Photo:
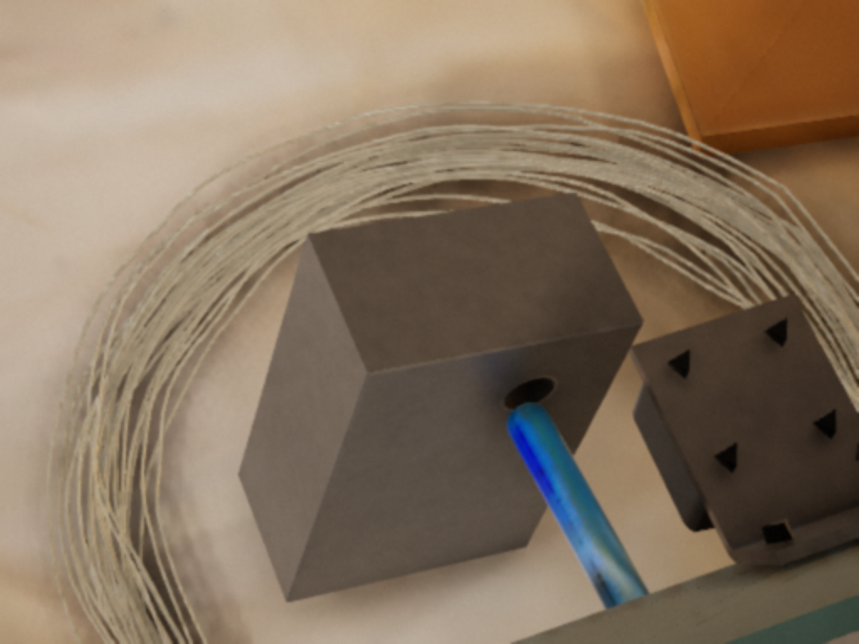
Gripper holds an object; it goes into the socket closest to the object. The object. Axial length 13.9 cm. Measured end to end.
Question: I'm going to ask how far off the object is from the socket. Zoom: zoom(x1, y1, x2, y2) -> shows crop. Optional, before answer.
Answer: zoom(440, 370, 640, 570)
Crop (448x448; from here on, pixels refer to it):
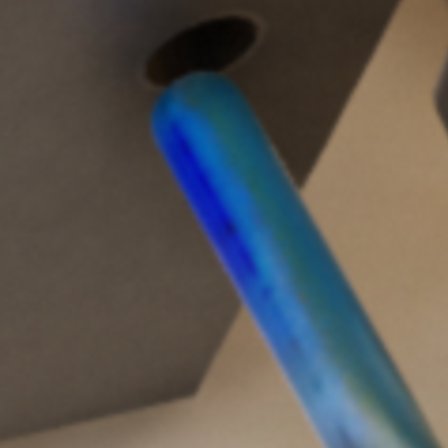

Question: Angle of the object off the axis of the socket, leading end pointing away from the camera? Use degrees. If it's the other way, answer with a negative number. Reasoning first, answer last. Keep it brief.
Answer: Leading end at (186, 93)
30 mm back along its center line: (321, 340)
If it were straight, that would be at (316, 367)
The difference has a component of 18.6 px toward the camera
At about 4.47 px/mm, that's 18.6 / 4.47 = 4.2 mm
Its rear end leans asin(4.2 / 30) = 8° that way, so its leading end points away from the camera
Answer: 8

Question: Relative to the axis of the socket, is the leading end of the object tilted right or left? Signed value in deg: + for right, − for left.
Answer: -3

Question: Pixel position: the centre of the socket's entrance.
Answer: (201, 51)

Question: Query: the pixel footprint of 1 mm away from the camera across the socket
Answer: 4.9

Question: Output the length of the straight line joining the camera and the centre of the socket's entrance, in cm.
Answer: 41.5 cm

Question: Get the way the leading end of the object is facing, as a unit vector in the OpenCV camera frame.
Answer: [-0.37, -0.69, 0.62]

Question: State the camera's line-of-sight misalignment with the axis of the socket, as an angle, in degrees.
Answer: 63°

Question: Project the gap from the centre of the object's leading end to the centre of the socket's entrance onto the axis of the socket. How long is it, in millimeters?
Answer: 3.4 mm

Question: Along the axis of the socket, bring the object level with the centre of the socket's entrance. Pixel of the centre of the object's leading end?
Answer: (172, 63)
